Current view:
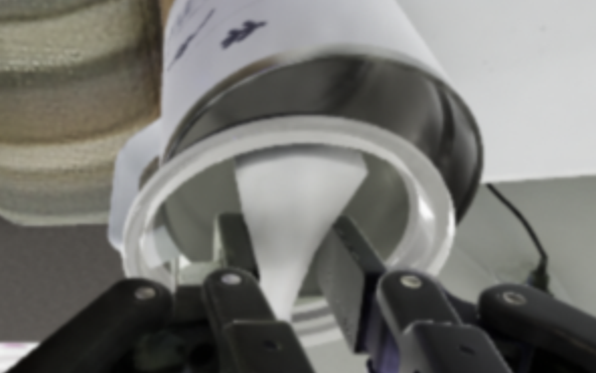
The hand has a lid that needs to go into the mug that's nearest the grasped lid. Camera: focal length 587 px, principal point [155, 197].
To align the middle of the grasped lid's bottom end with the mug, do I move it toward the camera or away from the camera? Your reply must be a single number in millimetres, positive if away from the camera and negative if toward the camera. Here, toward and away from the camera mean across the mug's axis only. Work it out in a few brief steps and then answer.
Leading end at [278, 231], mug at [315, 197]
Gap along the axis ≈ 2.0 mm
Pushed straight in, it lands at [277, 226]
Its miss has a component of 20.6 px away from the camera
Scale that way ≈ 2.51 px/mm
Offset = 20.6 / 2.51 = 8.2 mm
Answer: -8.2
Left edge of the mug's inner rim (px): [169, 227]
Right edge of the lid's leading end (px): [430, 200]
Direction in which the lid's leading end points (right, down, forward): [0.02, -0.68, 0.73]
